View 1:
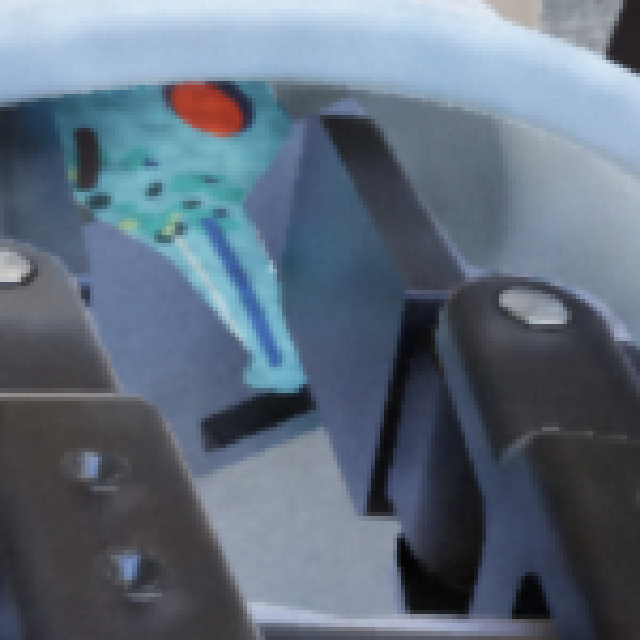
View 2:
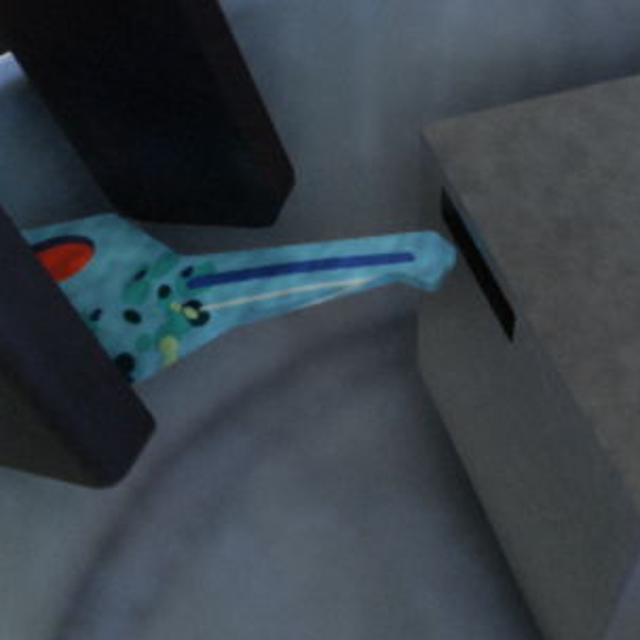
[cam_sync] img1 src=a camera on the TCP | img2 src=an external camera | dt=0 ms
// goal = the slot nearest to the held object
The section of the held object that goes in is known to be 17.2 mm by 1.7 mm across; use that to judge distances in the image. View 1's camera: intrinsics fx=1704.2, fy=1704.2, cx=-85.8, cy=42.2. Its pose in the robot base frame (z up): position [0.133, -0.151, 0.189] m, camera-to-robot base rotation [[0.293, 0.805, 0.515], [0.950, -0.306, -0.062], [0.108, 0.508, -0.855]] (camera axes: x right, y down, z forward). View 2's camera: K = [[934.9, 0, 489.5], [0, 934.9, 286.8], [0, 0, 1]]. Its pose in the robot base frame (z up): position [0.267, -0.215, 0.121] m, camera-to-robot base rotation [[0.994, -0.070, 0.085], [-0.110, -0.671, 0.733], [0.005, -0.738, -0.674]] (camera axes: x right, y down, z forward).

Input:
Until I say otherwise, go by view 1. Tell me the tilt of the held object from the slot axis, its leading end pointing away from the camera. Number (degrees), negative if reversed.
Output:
+4
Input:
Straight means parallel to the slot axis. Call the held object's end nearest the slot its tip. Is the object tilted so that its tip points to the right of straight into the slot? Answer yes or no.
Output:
no
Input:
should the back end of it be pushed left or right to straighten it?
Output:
left
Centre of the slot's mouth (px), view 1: (283, 403)
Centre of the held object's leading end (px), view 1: (295, 386)
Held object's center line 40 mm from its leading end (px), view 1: (153, 138)
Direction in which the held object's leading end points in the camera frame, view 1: [0.46, 0.71, 0.53]
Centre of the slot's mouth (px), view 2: (475, 261)
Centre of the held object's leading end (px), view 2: (455, 251)
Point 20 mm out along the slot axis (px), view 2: (299, 311)
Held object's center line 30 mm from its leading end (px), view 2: (177, 297)
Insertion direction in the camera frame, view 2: [0.91, -0.27, 0.30]
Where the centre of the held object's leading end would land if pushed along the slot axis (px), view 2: (467, 248)
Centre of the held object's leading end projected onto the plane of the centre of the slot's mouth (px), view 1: (301, 393)
